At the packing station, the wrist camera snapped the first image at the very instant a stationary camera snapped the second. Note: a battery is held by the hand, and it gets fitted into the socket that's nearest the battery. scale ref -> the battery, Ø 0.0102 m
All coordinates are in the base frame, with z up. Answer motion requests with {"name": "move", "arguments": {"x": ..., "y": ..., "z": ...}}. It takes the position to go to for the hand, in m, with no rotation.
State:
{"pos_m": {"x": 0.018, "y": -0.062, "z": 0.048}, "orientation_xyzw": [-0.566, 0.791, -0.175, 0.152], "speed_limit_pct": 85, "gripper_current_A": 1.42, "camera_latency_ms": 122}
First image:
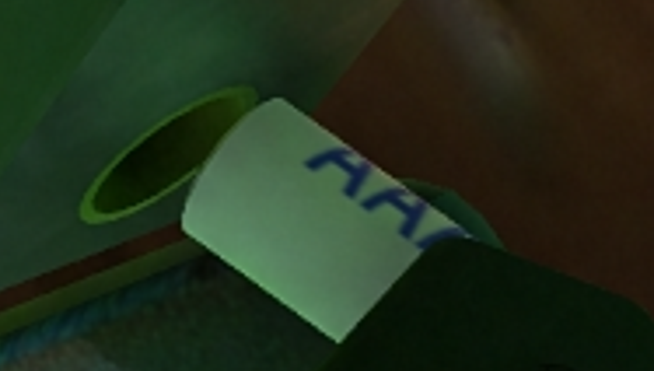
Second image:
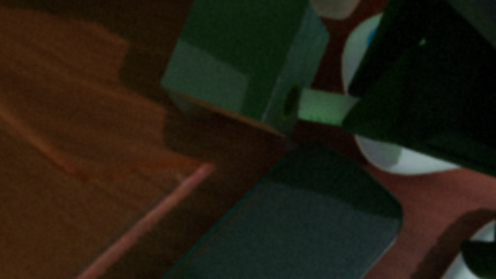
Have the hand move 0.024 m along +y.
{"name": "move", "arguments": {"x": 0.018, "y": -0.038, "z": 0.048}}

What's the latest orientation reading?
[-0.566, 0.791, -0.175, 0.152]
